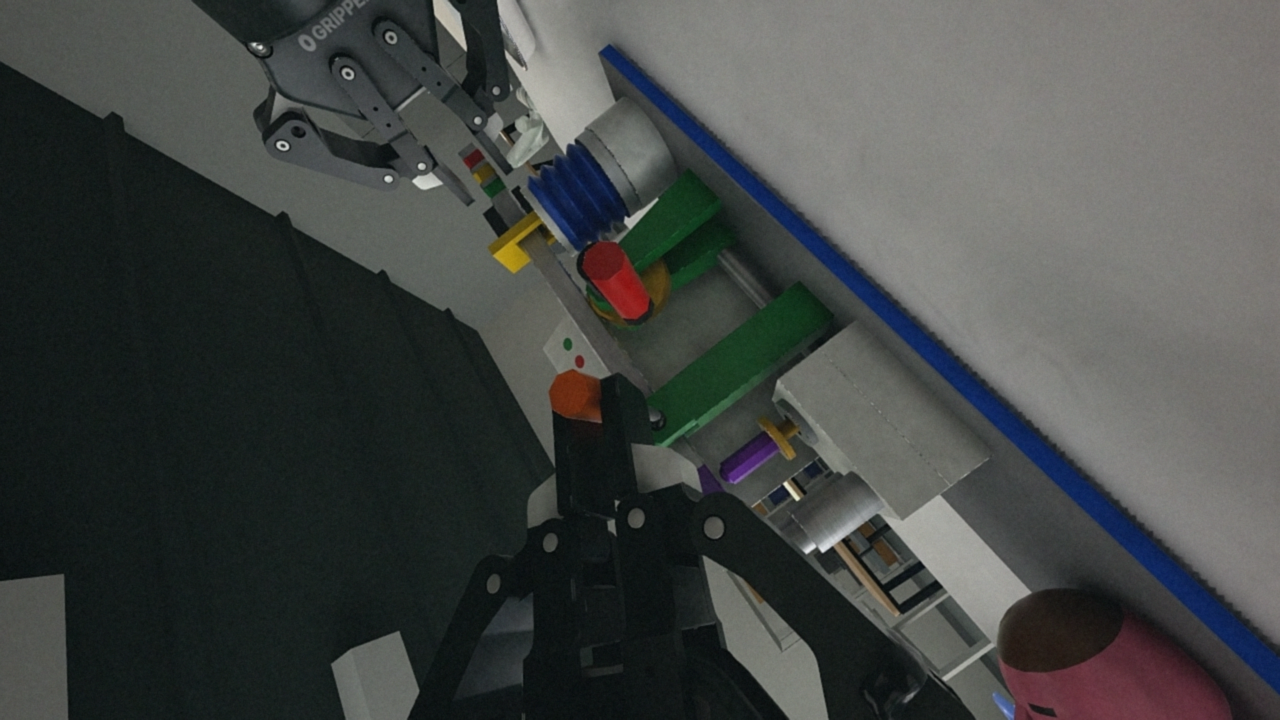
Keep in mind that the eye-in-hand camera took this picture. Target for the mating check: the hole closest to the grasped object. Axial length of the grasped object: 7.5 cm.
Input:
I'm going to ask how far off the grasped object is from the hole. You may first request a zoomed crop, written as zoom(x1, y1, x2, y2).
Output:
zoom(620, 380, 720, 480)
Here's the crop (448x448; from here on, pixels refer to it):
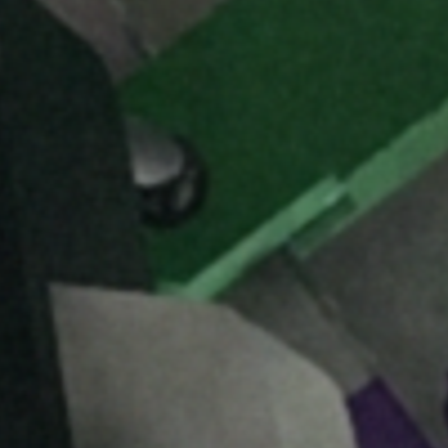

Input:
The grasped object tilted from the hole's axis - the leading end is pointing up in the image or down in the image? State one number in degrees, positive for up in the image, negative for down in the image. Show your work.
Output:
Leading end at x=169, y=158
10 mm back along its center line: x=133, y=149
If it were straight, that would be at x=148, y=145
The difference has a component of 3.5 px down in the image
At about 10.57 px/mm, that's 3.5 / 10.57 = 0.3 mm
Its rear end leans asin(0.3 / 10) = 2° that way, so its leading end points up in the image
Answer: 2

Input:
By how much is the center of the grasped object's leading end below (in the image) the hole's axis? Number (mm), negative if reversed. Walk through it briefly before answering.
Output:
Leading end at x=169, y=158, hole at x=161, y=181
Gap along the axis ≈ 17.2 mm
Pushed straight in, it lands at x=201, y=178
Its miss has a component of 1.4 px up in the image
Scale that way ≈ 9.29 px/mm
Offset = 1.4 / 9.29 = 0.2 mm
Answer: -0.2
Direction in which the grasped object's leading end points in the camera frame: [0.38, 0.20, 0.90]
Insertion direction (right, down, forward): [0.24, 0.25, 0.94]
